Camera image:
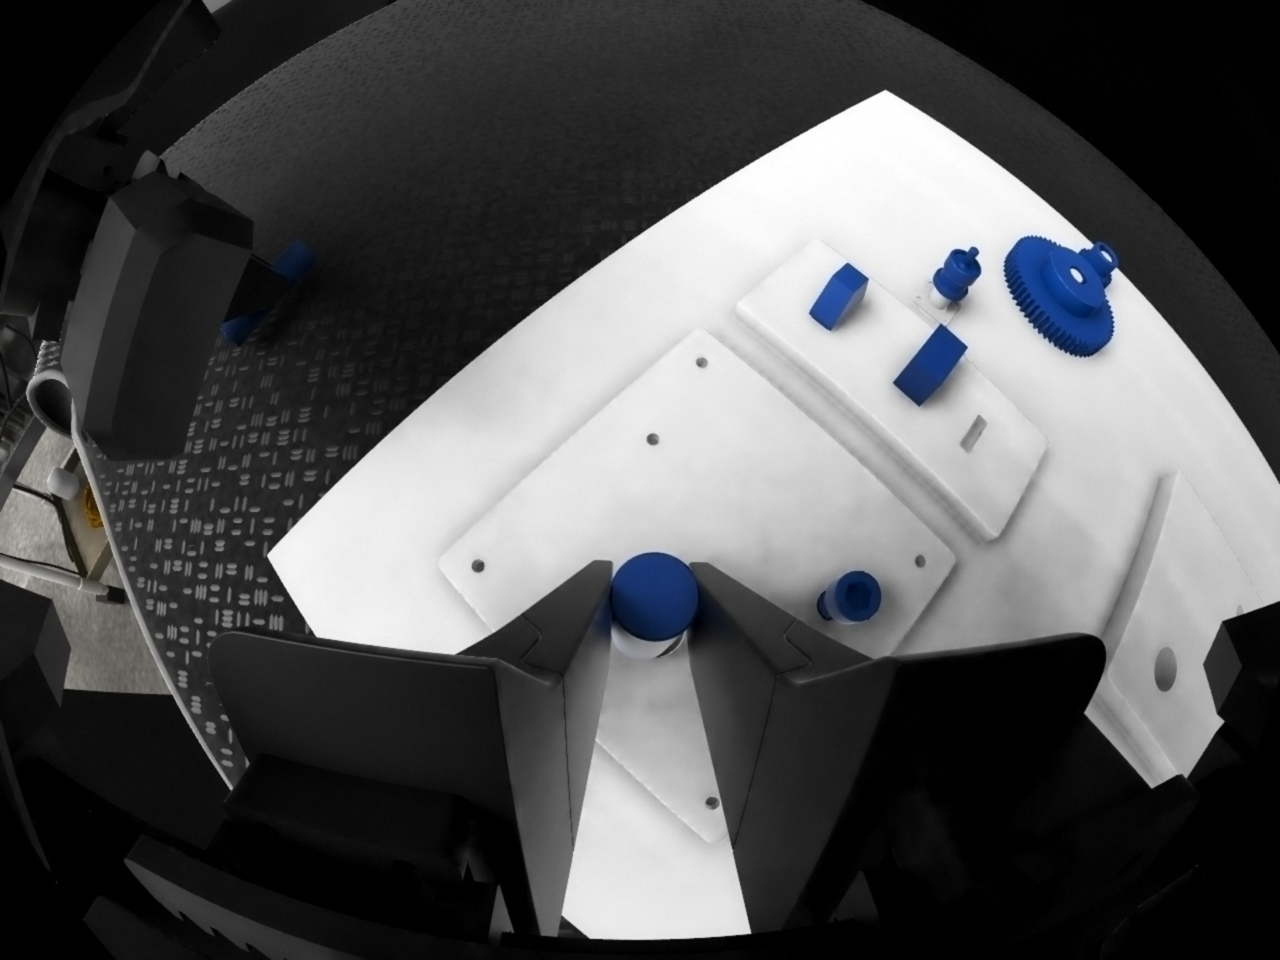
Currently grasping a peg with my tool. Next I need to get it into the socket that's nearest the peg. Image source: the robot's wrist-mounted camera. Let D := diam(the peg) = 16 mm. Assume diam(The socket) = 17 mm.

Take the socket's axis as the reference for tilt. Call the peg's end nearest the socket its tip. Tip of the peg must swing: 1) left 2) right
2
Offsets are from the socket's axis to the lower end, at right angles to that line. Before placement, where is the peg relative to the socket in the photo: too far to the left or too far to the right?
It's too far to the left.
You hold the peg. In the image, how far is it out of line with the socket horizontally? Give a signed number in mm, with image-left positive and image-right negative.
+3.3 mm
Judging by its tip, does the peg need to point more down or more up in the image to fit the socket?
up
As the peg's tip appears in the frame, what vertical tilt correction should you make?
Tip tilted up
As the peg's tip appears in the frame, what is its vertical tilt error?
Tip tilted down
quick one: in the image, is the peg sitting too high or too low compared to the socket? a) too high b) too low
b
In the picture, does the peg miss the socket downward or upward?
It misses downward in the picture.
